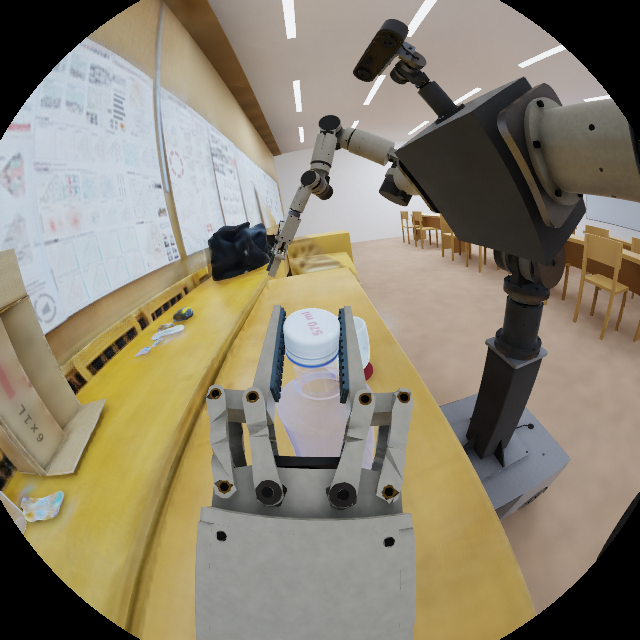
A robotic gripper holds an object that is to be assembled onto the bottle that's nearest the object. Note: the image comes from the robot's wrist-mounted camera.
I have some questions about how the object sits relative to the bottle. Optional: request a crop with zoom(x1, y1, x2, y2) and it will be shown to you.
zoom(270, 290, 370, 390)
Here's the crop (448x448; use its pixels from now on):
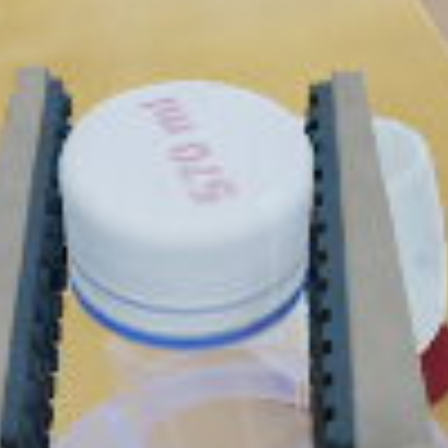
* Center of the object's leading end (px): (188, 265)
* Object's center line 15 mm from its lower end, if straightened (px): (168, 170)
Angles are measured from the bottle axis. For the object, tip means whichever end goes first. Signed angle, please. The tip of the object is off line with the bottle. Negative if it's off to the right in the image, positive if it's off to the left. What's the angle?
8°
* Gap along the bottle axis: 0.0059 m
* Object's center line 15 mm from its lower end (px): (187, 182)
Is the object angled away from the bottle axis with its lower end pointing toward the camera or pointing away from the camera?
Away
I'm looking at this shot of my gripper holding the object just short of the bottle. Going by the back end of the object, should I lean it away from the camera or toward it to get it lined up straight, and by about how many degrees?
Away from the camera, 14°
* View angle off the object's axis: 47°
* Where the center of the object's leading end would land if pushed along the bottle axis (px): (196, 300)
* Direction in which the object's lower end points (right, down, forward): [-0.01, 0.80, 0.60]
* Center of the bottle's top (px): (198, 313)
